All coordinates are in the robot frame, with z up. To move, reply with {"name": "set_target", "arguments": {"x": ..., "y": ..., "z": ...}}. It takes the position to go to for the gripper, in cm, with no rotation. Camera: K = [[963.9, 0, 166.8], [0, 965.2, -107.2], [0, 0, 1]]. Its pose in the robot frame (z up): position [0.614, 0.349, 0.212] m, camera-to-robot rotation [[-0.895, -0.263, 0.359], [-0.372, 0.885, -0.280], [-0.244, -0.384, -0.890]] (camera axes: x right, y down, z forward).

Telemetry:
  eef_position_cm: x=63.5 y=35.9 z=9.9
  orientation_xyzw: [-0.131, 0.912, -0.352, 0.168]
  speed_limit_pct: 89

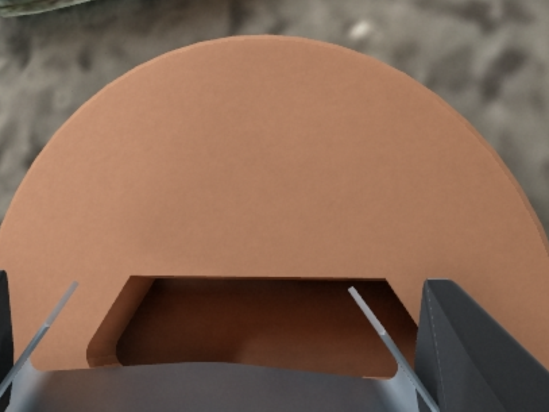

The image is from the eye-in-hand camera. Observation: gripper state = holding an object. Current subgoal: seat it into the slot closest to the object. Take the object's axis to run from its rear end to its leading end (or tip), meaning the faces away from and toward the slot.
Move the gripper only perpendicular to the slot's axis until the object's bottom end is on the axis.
{"name": "set_target", "arguments": {"x": 63.3, "y": 35.8, "z": 9.9}}
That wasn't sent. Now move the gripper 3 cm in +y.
{"name": "set_target", "arguments": {"x": 63.5, "y": 38.9, "z": 9.9}}
